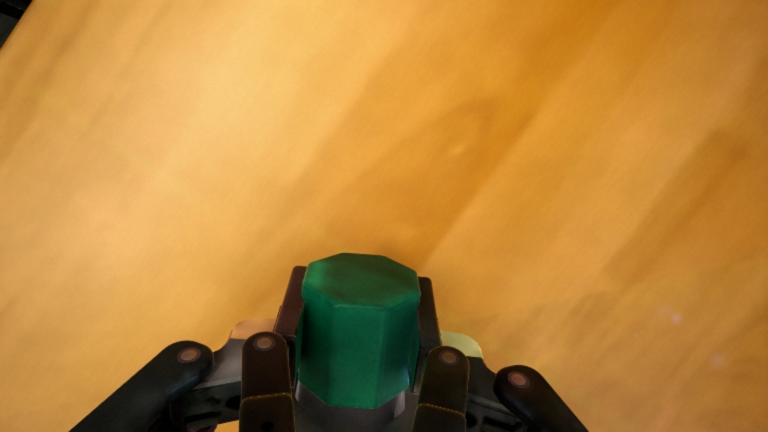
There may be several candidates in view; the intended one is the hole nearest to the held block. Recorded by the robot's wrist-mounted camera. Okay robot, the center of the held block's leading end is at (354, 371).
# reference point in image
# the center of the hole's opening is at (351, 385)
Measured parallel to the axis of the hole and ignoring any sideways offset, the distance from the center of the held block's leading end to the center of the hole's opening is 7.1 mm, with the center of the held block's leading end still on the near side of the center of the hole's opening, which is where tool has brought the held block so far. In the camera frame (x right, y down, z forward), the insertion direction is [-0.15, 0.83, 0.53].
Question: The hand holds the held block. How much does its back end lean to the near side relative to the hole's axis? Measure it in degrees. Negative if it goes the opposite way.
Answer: -12

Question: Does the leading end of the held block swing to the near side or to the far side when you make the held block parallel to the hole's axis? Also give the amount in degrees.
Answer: far side, 12 degrees

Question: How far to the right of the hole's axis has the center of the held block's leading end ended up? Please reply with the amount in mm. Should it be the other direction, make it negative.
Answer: -0.1

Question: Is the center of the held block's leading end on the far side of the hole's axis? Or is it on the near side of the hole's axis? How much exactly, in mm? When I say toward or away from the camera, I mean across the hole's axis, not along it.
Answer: far side, 0.2 mm

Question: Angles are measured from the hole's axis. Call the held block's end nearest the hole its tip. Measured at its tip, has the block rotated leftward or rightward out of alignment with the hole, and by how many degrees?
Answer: Rightward, 4°

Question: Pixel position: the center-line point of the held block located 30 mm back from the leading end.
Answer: (360, 296)

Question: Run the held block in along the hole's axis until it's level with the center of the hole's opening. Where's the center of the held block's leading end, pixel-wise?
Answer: (351, 384)

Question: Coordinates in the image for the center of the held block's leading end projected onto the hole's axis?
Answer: (354, 371)

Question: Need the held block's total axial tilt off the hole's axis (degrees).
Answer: 13 degrees
